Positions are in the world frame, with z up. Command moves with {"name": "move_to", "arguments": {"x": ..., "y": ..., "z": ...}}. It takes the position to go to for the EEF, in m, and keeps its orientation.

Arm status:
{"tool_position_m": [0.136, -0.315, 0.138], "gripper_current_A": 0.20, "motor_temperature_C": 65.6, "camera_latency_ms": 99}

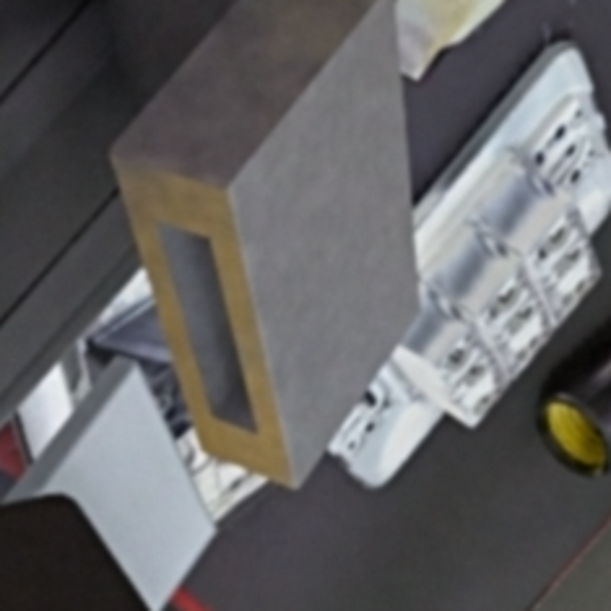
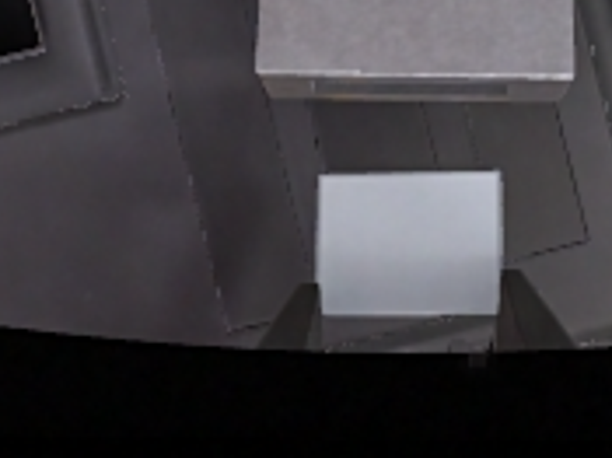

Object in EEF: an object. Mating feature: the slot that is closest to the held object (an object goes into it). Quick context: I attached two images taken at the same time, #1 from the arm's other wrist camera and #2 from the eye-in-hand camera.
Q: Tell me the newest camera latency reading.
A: 99 ms
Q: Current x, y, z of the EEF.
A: [0.136, -0.315, 0.138]
